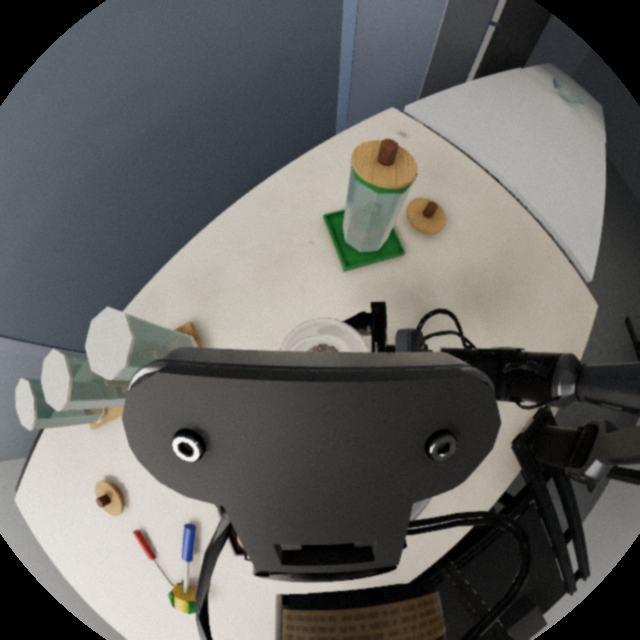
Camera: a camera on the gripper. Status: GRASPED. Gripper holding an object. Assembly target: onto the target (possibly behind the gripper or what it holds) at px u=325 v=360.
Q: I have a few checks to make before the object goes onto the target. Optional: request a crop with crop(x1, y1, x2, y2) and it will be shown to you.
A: crop(240, 310, 390, 460)
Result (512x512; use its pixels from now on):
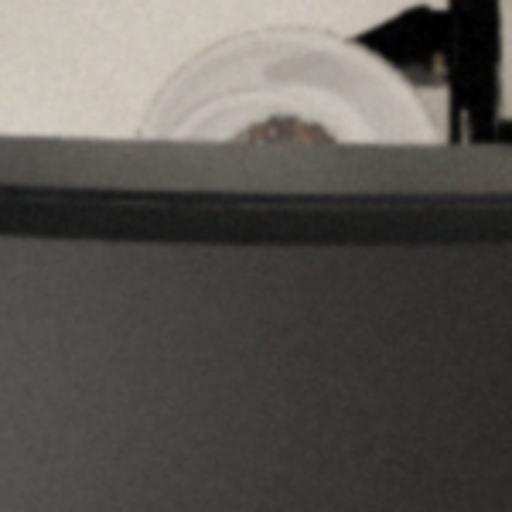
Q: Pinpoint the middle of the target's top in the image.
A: [293, 173]
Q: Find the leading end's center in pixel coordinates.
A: [256, 193]
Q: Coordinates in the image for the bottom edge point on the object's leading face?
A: [255, 297]
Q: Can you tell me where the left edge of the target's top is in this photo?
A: [201, 173]
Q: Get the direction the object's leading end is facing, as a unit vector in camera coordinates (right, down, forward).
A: [-0.06, 0.06, 1.00]
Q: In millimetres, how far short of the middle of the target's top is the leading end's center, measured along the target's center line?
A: Can't tell exactly from nearly end-on: roughly 0 to 19 mm. A side view would settle it.
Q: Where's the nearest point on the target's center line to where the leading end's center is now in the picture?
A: [293, 172]
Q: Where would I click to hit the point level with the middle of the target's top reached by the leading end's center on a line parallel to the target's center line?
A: [256, 193]
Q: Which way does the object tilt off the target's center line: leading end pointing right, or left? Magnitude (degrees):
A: Hard to tell from this view: probably between 41° left and 25° right. A closer look or another angle would help.
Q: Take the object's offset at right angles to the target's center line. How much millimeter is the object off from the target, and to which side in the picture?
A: 8.2 mm to the left
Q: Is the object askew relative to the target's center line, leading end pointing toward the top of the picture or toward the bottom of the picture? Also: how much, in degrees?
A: Hard to tell from this view: somewhere between 62° up and 4° down. I'd look again from closer, or from another side.
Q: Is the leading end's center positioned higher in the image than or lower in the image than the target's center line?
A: Lower
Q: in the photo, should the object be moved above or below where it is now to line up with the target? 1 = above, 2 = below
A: 1
